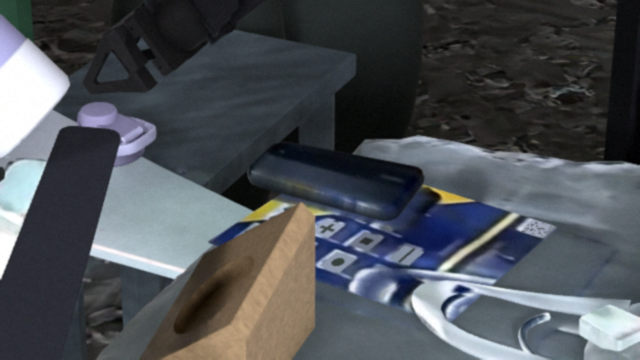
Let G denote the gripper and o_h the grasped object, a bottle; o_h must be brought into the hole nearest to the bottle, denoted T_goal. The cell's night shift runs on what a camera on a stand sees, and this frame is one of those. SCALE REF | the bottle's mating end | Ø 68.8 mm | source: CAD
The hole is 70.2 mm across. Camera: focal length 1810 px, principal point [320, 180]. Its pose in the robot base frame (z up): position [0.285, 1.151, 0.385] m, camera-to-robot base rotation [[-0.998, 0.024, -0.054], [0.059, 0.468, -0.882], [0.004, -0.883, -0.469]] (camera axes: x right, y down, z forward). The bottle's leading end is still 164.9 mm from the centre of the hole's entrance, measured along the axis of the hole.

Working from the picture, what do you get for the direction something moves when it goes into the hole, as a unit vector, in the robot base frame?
[-0.65, 0.12, -0.75]
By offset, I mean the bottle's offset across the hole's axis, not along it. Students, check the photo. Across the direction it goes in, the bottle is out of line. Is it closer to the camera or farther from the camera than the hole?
Closer
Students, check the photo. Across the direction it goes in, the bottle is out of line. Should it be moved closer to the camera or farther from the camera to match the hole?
Farther
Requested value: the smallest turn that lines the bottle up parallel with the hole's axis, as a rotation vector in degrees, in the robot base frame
[-3, -5, 2]
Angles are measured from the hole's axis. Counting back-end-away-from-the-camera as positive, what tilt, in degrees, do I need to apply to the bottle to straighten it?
-5 degrees
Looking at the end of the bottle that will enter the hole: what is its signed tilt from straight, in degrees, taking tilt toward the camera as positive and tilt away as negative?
5°
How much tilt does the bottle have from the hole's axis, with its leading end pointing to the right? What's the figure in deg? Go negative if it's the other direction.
3
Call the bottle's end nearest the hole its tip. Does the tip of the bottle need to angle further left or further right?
Further left
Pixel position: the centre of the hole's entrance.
[213, 294]
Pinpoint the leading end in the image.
[35, 122]
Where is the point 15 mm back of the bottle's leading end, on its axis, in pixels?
[18, 105]
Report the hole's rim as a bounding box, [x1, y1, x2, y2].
[173, 255, 253, 333]
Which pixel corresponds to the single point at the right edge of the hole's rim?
[252, 256]
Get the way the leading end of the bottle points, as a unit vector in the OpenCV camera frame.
[0.70, 0.68, 0.20]
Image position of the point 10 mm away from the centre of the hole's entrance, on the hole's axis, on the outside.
[203, 283]
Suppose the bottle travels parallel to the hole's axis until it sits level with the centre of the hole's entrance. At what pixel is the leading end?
[213, 305]
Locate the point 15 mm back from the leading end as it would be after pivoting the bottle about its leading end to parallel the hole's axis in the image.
[19, 105]
